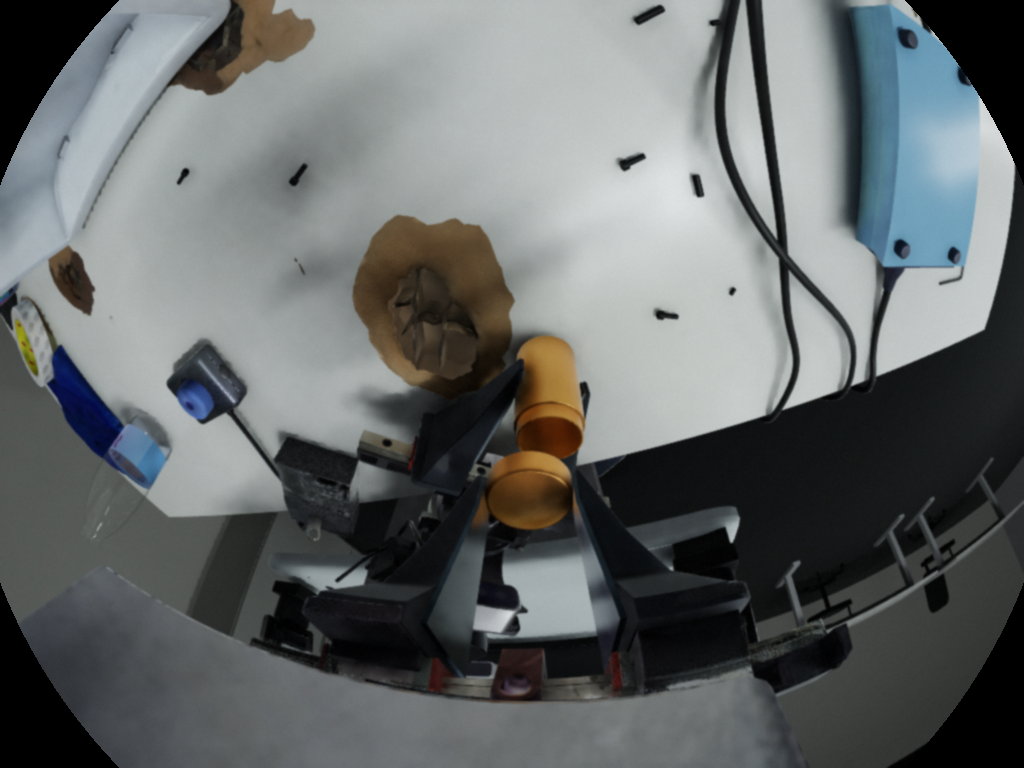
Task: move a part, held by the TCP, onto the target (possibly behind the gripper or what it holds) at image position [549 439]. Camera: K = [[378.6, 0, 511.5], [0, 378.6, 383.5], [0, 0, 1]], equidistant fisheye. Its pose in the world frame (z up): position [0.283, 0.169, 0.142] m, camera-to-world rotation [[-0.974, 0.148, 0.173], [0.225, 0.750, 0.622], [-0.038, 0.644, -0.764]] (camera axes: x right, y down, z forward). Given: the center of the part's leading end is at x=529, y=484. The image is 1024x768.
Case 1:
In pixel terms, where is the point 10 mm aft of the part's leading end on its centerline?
x=529, y=502
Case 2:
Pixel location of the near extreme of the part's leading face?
x=528, y=450
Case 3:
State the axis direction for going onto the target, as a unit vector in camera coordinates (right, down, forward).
[0.04, -0.64, 0.76]
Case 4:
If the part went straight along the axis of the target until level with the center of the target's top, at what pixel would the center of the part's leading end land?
x=530, y=432
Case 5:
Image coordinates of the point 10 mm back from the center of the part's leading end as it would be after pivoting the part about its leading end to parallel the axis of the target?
x=529, y=505
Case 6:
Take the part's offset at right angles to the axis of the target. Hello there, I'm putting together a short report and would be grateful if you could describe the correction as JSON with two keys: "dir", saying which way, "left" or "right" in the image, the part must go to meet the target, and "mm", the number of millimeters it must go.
{"dir": "right", "mm": 9}
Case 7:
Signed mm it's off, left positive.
9 mm
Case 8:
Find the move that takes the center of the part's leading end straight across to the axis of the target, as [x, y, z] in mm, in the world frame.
[-7.8, 6.8, 0.0]
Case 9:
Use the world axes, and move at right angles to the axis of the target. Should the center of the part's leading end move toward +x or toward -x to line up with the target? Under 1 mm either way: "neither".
-x
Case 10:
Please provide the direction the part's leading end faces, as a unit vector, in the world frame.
[0.05, 0.21, -0.98]
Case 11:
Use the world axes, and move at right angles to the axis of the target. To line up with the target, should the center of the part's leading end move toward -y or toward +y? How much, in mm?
7 mm +y
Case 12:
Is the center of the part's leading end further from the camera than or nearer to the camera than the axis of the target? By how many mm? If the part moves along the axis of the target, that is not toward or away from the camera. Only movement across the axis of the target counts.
5 mm nearer
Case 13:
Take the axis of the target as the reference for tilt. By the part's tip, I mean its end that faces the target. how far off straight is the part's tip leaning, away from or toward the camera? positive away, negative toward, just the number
+12°
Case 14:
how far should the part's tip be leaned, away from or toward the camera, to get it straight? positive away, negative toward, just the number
-12°
